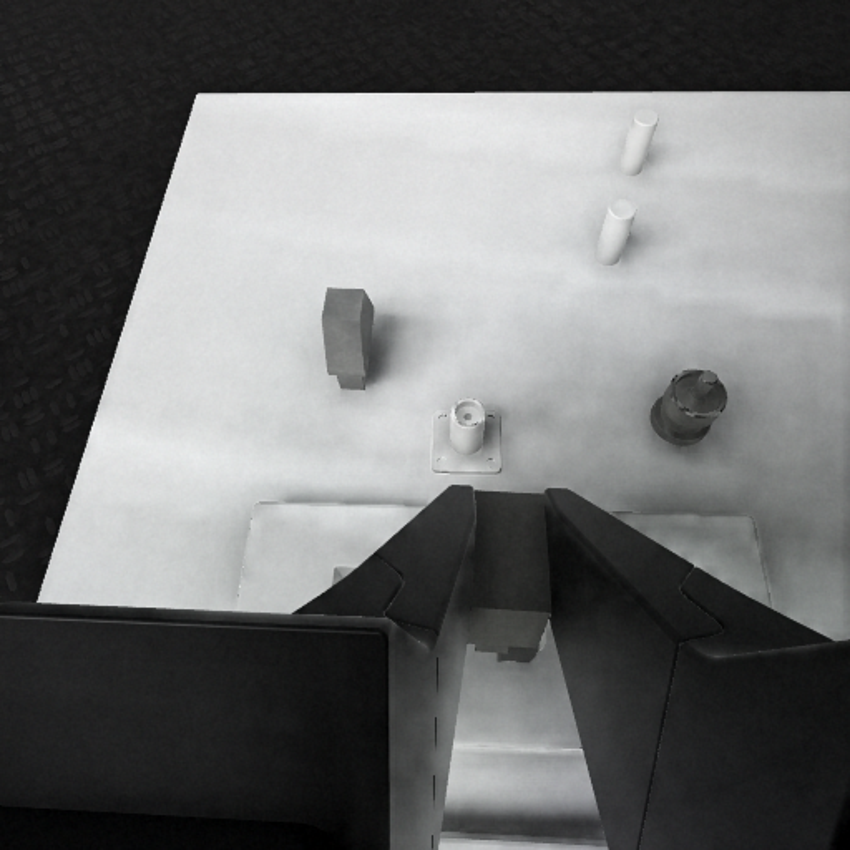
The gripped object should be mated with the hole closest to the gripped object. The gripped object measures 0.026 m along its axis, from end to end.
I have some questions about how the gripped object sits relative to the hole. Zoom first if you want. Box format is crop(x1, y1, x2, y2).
crop(400, 500, 610, 710)
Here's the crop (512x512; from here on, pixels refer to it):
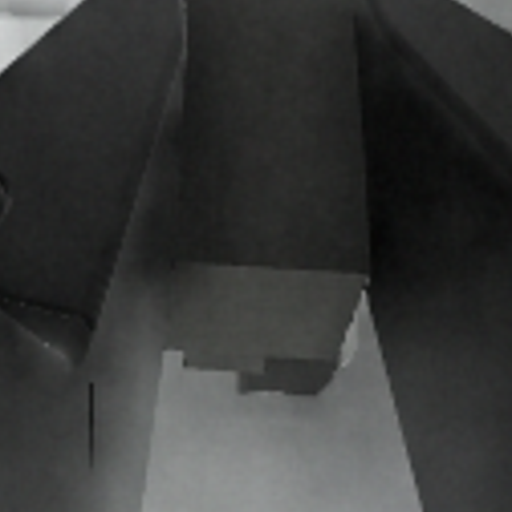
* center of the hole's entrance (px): (295, 283)
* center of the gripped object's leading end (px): (237, 267)
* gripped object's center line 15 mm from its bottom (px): (253, 187)
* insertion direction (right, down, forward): [0.03, 0.45, 0.89]
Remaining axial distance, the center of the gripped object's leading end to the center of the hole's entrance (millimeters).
Unclear when looking along the axis: about 11 to 26 mm. A side view would settle it.
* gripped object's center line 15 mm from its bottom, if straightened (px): (252, 227)
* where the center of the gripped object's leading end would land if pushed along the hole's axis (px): (225, 299)
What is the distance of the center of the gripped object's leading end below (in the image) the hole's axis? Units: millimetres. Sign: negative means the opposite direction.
1.4
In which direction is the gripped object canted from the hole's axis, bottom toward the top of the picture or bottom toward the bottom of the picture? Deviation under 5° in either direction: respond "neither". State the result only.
down
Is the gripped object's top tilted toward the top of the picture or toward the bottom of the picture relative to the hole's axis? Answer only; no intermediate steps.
up
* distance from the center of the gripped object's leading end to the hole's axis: 6.4 mm
